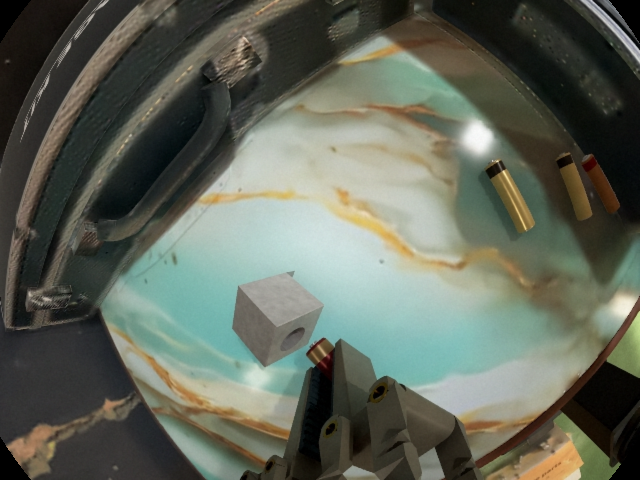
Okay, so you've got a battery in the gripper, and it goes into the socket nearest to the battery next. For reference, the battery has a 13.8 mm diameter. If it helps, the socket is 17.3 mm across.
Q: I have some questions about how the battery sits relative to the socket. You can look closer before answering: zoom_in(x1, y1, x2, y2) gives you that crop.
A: zoom_in(230, 280, 330, 380)
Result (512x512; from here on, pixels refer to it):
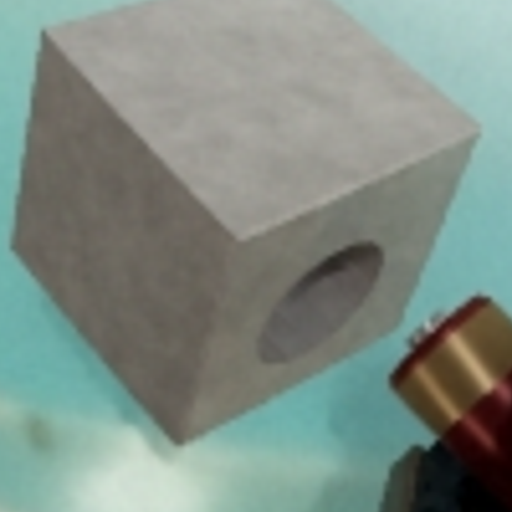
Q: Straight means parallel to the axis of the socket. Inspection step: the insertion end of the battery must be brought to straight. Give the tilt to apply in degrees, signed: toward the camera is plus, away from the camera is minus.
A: -13°
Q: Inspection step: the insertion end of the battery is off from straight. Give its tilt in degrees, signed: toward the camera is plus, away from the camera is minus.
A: 13°
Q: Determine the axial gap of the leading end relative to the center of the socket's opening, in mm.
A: 9.8
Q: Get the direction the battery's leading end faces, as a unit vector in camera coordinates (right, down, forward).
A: [-0.69, -0.63, 0.35]
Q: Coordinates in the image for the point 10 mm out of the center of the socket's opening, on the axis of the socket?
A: (386, 367)
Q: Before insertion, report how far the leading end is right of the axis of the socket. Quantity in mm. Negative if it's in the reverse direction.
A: 5.8
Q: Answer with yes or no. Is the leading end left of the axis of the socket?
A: No
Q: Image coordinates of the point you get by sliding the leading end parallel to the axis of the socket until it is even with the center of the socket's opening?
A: (358, 265)
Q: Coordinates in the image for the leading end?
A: (424, 325)
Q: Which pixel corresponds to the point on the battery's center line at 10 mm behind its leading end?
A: (492, 395)
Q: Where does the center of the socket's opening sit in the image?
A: (321, 304)
